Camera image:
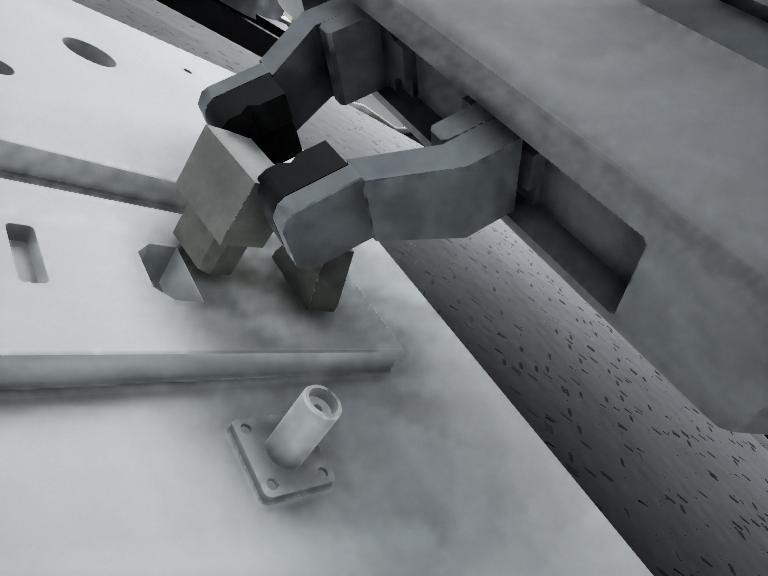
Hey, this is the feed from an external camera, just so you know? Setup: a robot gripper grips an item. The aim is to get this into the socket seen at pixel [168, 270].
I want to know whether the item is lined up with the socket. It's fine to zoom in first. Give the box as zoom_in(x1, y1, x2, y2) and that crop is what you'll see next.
zoom_in(110, 60, 370, 320)
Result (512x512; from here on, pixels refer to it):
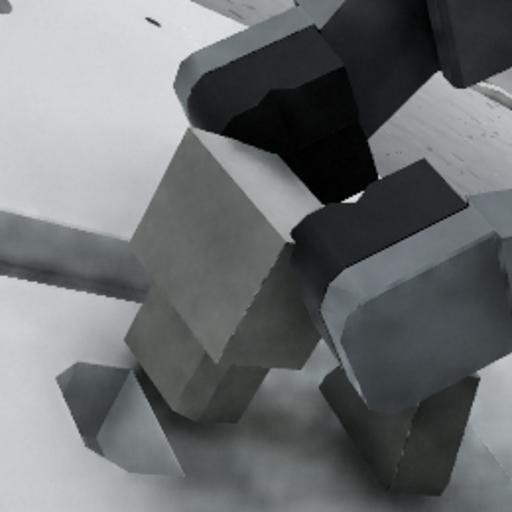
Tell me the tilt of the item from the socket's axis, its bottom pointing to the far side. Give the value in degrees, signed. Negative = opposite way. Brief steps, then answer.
Bottom at (176, 376)
20 mm back along its center line: (253, 239)
If it were straight, that would be at (251, 238)
The difference has a component of 0.4 px to the far side
At about 3.4 px/mm, that's 0.4 / 3.4 = 0.1 mm
Its top leans asin(0.1 / 20) = 0° that way
Answer: 0
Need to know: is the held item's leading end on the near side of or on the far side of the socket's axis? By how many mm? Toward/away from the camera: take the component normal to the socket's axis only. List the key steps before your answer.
Bottom at (176, 376), socket at (115, 415)
Gap along the axis ≈ 2.8 mm
Pushed straight in, it lands at (167, 393)
Its miss has a component of 41.8 px to the far side
Scale that way ≈ 4.66 px/mm
Offset = 41.8 / 4.66 = 9.0 mm
Answer: Far side, 9.0 mm
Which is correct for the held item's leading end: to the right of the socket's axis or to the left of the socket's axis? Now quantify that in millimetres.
Right, 3.9 mm
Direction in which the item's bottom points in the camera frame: [-0.56, 0.73, 0.39]
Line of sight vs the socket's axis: 57°
